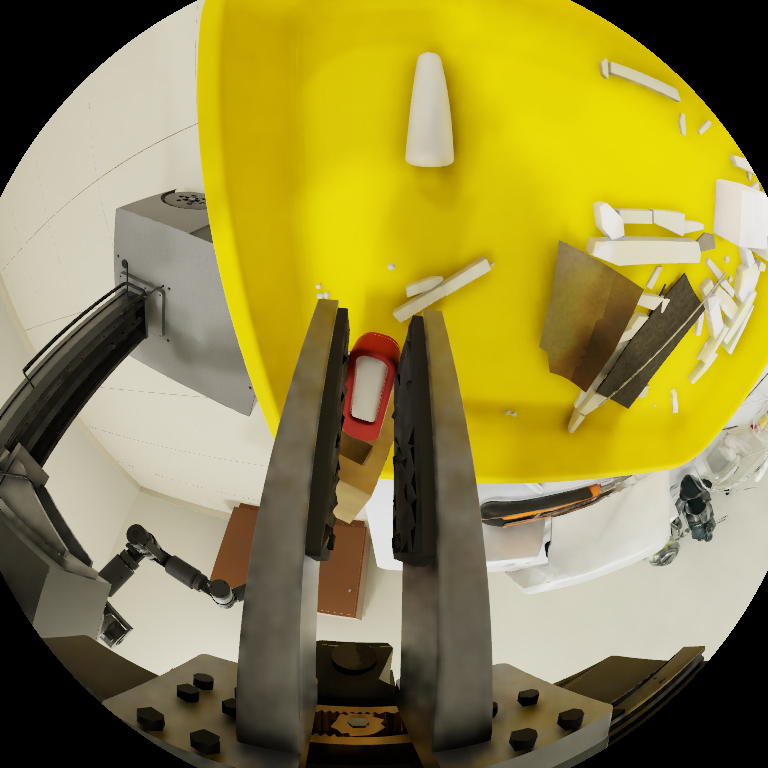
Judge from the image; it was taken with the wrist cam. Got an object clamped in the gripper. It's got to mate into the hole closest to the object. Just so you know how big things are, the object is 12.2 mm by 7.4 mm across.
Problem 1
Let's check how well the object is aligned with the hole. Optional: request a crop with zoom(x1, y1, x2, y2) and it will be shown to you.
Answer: zoom(300, 320, 490, 510)
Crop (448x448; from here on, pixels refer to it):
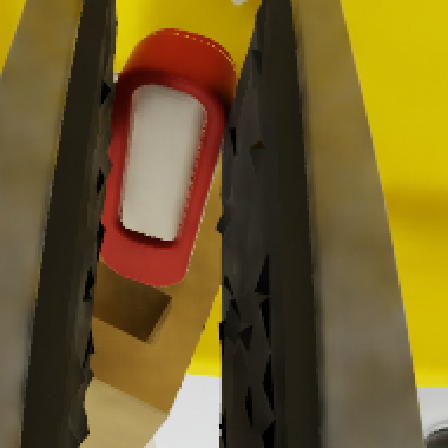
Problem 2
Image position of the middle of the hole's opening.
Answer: [122, 301]
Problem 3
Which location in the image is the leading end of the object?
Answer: [145, 261]
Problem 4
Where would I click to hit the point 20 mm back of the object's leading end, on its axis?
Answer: [161, 171]
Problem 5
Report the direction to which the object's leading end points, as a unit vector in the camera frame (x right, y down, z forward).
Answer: [-0.16, 0.65, 0.74]
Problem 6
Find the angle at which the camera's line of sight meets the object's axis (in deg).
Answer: 32
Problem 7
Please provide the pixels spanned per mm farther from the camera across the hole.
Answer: 5.1
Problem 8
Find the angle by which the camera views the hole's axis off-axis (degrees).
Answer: 36
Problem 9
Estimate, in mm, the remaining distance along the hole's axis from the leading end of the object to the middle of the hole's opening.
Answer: 13.6 mm
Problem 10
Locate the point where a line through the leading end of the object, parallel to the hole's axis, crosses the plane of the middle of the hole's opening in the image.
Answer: [120, 311]
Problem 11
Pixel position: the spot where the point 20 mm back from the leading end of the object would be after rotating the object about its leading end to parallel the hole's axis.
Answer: [193, 165]
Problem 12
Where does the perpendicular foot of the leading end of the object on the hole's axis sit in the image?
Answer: [146, 250]
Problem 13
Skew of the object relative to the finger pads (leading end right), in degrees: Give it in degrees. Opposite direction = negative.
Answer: -2
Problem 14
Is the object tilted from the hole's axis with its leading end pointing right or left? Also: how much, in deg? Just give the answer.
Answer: 9° right
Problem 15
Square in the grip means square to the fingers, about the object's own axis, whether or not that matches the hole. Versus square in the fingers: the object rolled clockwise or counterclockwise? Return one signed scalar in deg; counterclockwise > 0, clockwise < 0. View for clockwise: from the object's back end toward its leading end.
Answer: -14
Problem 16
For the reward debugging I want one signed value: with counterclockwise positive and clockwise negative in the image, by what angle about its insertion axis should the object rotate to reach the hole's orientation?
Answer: -6°
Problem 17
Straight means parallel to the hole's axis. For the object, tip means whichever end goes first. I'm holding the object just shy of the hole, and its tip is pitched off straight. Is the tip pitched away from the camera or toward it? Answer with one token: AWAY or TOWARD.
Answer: AWAY
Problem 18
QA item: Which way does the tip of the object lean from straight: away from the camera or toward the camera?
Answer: The tip leans 8° away from the camera.
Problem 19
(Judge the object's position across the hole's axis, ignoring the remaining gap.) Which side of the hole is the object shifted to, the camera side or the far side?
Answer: The camera side, 1.9 mm.
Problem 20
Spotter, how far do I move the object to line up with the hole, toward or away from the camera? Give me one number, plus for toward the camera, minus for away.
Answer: -1.9 mm
